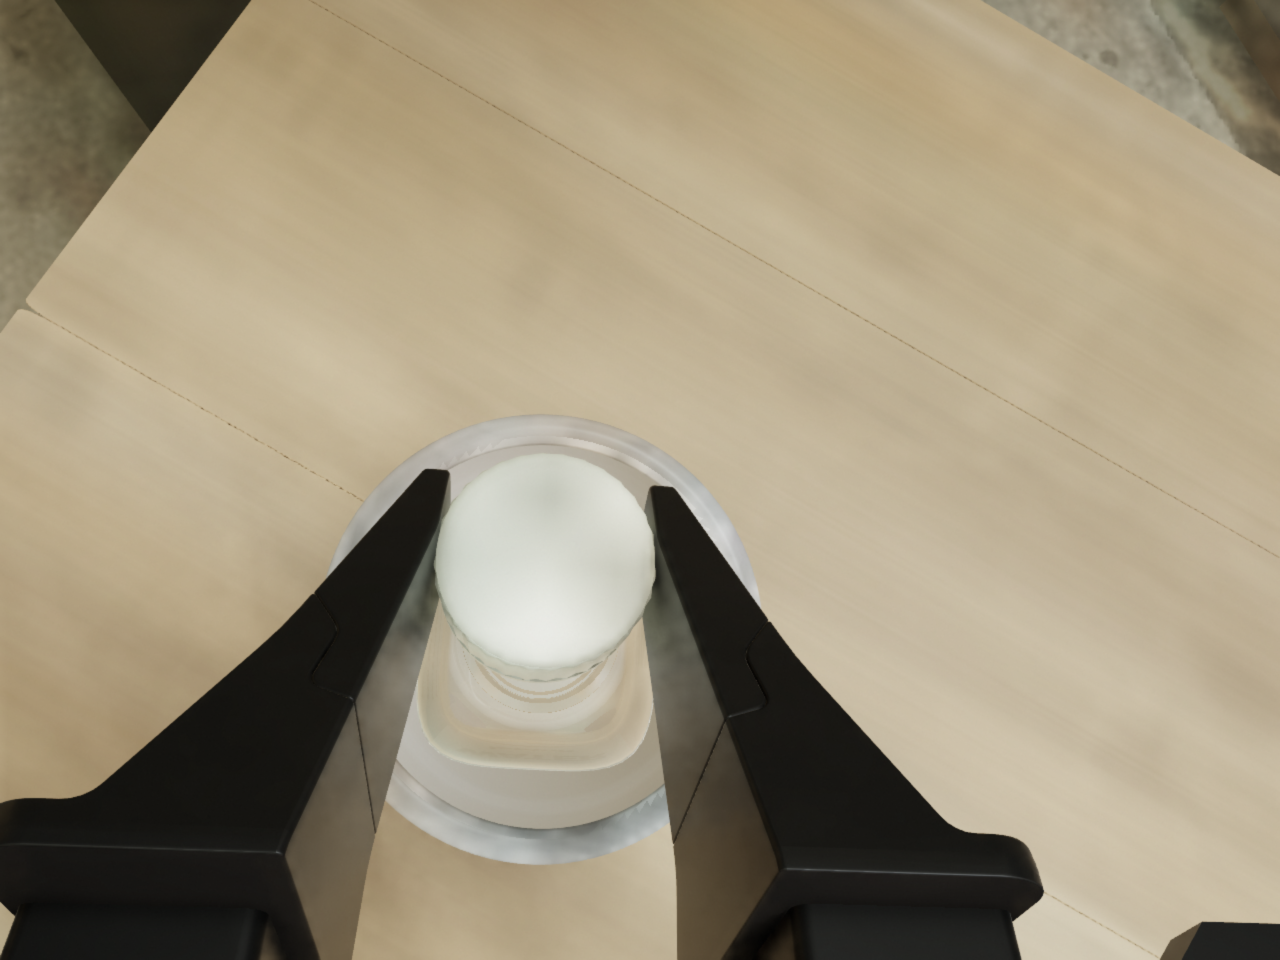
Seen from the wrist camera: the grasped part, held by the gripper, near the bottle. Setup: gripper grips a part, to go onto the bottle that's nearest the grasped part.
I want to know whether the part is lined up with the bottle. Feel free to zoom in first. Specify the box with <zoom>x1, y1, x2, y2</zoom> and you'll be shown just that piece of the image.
<zoom>340, 390, 760, 810</zoom>
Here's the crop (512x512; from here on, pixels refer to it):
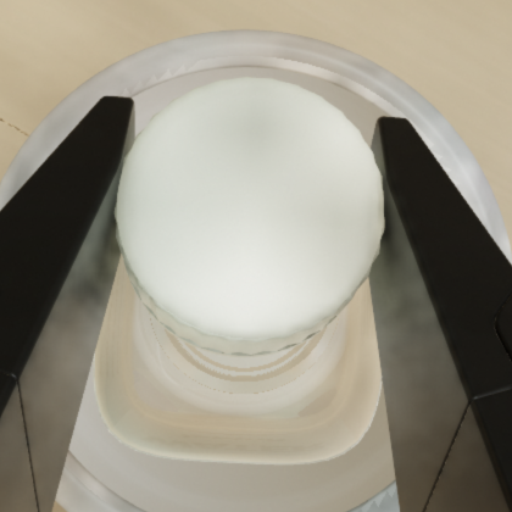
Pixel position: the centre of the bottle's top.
(246, 291)
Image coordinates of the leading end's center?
(246, 233)
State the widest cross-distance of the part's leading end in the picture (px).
245
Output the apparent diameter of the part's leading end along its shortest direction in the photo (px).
240
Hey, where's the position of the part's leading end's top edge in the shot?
(247, 116)
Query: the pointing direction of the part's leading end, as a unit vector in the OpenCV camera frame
[-0.13, 0.28, 0.95]
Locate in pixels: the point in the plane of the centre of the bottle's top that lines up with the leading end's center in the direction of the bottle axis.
(245, 239)
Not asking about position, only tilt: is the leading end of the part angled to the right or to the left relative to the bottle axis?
Left
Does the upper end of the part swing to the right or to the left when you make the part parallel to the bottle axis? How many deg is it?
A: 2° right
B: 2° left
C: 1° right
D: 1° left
B
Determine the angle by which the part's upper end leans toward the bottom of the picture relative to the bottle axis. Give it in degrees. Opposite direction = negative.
-7
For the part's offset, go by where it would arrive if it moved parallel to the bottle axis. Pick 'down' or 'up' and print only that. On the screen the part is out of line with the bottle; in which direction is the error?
up
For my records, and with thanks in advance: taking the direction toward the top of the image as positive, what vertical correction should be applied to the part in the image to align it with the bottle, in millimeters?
-7.4 mm
